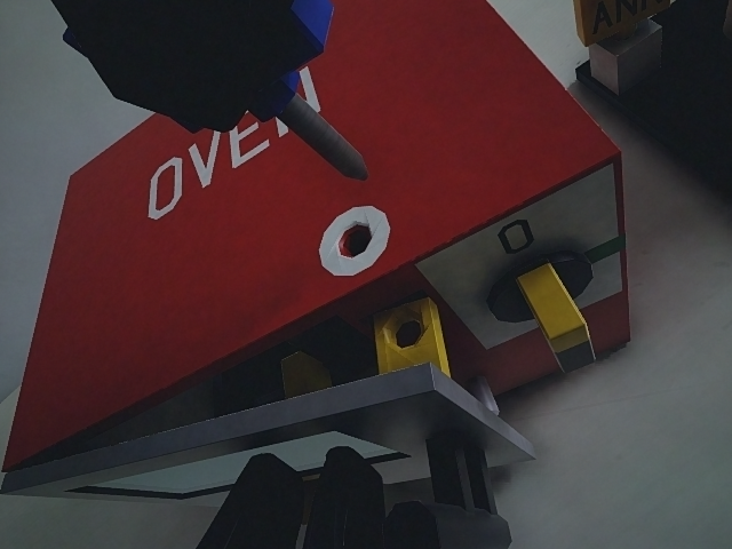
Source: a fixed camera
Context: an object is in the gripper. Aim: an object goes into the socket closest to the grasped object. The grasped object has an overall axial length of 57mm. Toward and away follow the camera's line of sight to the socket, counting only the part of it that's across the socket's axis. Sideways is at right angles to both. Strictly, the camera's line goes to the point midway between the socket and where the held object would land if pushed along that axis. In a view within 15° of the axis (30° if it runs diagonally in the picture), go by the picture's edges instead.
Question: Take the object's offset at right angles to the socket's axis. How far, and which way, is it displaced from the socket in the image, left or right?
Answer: 12 mm right

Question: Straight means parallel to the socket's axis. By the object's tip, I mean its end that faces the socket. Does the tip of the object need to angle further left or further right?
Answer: Further left

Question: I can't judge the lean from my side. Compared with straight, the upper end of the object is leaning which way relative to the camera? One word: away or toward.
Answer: away
